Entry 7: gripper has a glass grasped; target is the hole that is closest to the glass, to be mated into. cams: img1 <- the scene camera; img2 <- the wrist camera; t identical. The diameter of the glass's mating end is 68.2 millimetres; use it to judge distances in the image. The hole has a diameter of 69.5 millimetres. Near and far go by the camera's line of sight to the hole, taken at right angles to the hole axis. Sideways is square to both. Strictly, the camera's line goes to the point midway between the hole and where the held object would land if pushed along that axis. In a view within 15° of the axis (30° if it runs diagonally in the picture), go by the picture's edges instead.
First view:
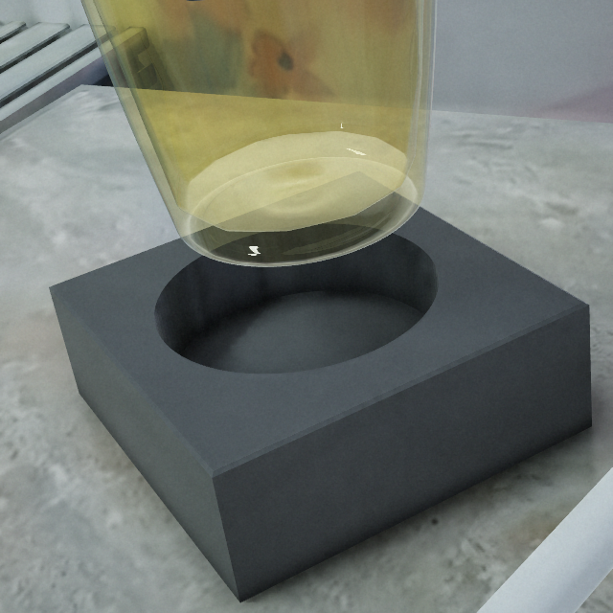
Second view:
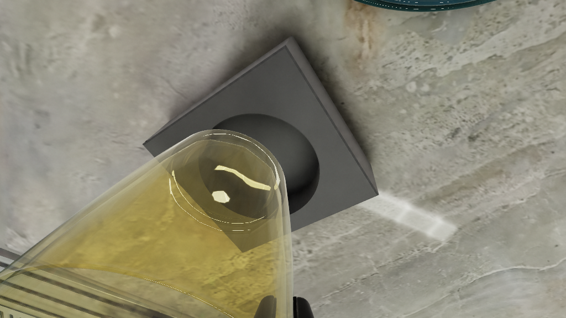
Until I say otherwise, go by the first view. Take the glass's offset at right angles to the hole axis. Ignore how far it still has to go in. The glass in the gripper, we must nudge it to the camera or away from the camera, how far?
To the camera, 12.4 mm.
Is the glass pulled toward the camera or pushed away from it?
pushed
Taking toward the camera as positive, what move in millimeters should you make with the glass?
12.4 mm
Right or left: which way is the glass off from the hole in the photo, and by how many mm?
Right, 4.5 mm
